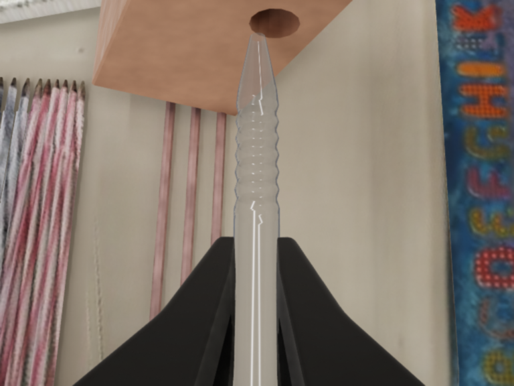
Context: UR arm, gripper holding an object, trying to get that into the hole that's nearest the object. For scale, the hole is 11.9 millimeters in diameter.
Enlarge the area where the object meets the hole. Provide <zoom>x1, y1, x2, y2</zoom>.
<zoom>210, 0, 380, 170</zoom>
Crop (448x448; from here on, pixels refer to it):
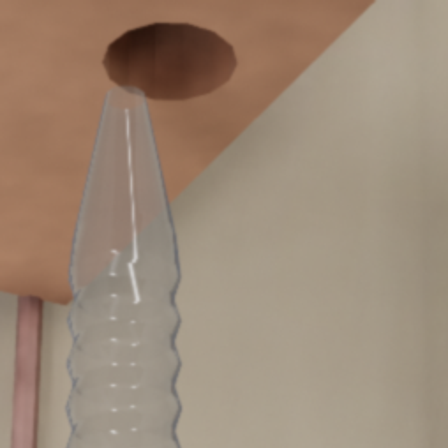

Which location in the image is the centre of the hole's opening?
(169, 63)

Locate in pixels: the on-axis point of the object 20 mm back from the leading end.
(124, 299)

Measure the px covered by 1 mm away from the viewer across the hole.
6.6

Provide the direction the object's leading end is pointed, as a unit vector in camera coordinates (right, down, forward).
[0.00, -0.94, 0.34]

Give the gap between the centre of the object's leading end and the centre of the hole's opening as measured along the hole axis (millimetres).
2.5

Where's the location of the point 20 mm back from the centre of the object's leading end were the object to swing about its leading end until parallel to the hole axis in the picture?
(120, 302)

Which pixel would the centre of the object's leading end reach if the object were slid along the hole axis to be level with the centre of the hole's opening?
(126, 73)

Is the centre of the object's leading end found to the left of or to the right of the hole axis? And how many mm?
3.9 mm left

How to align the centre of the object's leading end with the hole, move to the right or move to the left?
Right

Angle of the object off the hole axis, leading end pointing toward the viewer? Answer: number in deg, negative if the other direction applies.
-2

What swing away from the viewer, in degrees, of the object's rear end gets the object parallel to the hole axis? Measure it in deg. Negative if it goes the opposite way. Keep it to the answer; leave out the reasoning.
2

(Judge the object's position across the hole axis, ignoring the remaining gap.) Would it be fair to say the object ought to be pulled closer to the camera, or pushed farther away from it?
pulled

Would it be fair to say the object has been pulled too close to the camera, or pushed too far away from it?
pushed
